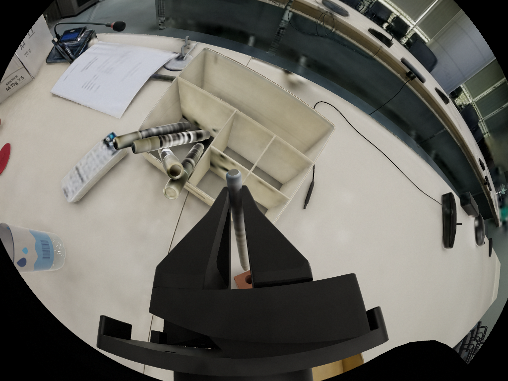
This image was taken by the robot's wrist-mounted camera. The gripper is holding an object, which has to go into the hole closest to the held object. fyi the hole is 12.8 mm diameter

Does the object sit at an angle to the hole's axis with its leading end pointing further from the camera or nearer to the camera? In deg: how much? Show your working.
Leading end at x=245, y=269
50 mm back along its center line: x=242, y=246
If it were straight, that would be at x=242, y=247
The difference has a component of 0.1 px further from the camera
At about 0.91 px/mm, that's 0.1 / 0.91 = 0.1 mm
Its rear end leans asin(0.1 / 50) = 0° that way
Answer: 0°
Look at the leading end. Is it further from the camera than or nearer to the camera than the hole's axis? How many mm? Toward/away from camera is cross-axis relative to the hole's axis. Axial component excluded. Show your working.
Leading end at x=245, y=269, hole at x=249, y=279
Gap along the axis ≈ 36.5 mm
Pushed straight in, it lands at x=247, y=280
Its miss has a component of 1.3 px nearer to the camera
Scale that way ≈ 0.69 px/mm
Offset = 1.3 / 0.69 = 1.9 mm
Answer: 1.9 mm nearer
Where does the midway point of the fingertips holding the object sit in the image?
x=235, y=192
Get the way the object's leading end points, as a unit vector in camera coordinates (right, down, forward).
[0.02, 0.75, 0.66]
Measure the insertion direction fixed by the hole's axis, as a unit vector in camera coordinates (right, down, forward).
[0.03, 0.75, 0.66]
